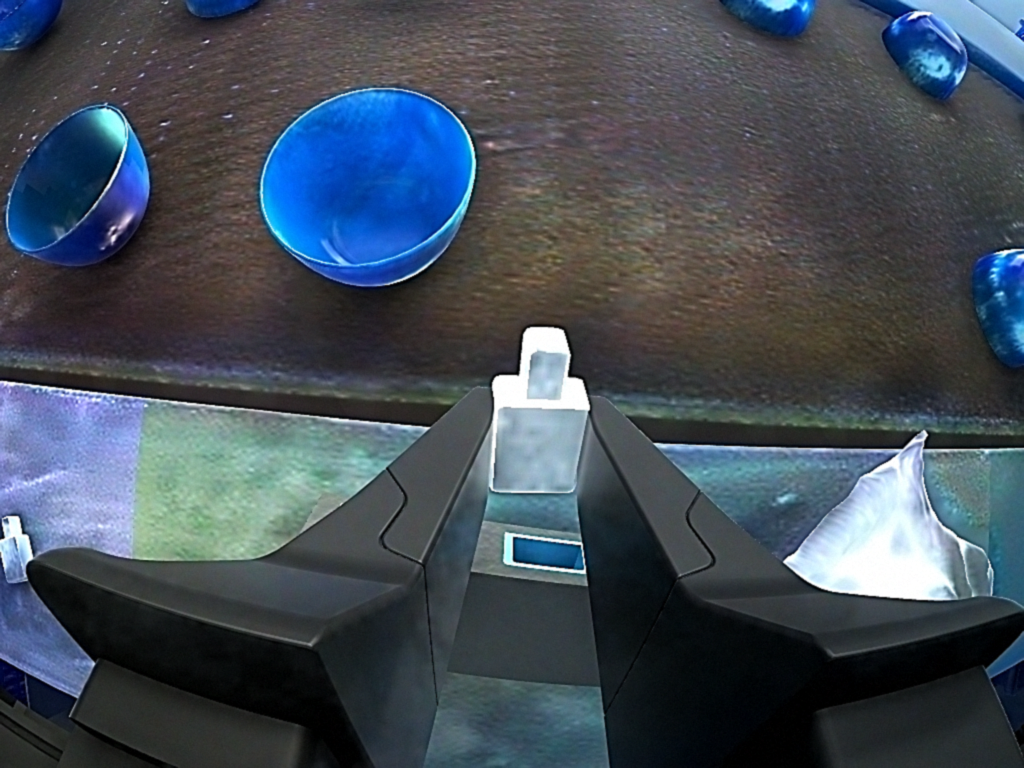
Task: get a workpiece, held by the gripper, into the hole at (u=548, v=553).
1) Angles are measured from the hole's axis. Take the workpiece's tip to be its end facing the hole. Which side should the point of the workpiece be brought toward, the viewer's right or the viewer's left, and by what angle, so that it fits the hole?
The viewer's left, 3°
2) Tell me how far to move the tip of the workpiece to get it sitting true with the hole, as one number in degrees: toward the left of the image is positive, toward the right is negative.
3°
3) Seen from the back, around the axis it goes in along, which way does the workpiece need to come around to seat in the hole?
Clockwise
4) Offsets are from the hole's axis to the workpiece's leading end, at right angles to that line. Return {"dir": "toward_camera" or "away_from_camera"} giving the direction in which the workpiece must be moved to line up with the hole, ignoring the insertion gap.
{"dir": "away_from_camera"}
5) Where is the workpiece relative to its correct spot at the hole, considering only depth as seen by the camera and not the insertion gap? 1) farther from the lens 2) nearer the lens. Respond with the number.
2
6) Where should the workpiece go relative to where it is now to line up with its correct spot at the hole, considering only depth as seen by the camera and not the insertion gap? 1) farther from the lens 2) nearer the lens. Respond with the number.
1
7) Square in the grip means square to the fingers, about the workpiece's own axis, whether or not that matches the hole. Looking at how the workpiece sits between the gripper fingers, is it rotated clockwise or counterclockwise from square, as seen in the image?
Counterclockwise
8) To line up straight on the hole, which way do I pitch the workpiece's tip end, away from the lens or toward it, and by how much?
Toward the lens, 11°
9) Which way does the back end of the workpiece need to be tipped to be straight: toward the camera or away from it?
The back end needs to be tipped away from the camera.
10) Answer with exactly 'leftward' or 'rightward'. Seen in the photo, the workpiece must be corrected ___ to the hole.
rightward
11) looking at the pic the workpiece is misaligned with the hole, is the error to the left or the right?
to the left
